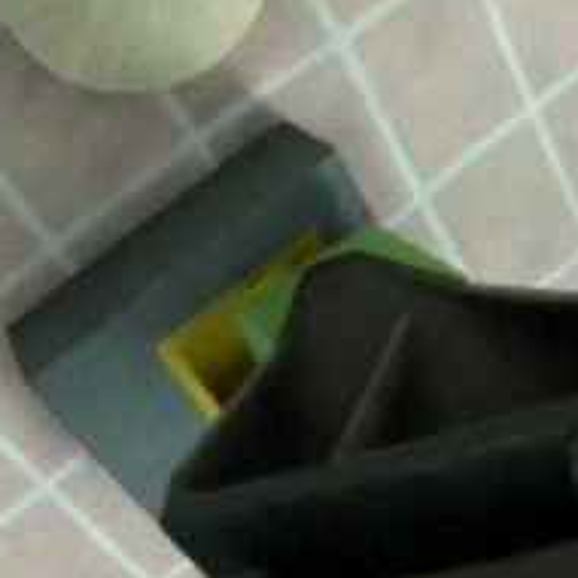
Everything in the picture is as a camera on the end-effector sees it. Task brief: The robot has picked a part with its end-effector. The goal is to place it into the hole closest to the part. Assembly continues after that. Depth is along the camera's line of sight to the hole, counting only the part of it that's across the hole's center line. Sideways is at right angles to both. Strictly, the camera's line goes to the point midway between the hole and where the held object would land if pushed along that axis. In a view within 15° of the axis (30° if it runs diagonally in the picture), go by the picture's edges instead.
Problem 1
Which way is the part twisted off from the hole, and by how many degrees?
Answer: Clockwise, 9°

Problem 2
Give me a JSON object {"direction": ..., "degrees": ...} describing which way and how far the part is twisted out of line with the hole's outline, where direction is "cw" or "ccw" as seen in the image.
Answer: {"direction": "cw", "degrees": 9}

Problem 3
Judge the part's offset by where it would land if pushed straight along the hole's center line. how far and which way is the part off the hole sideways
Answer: 11.2 mm right

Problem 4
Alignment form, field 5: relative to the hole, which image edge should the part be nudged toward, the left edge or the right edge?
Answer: Left edge

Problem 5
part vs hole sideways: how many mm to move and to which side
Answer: 11.2 mm, left
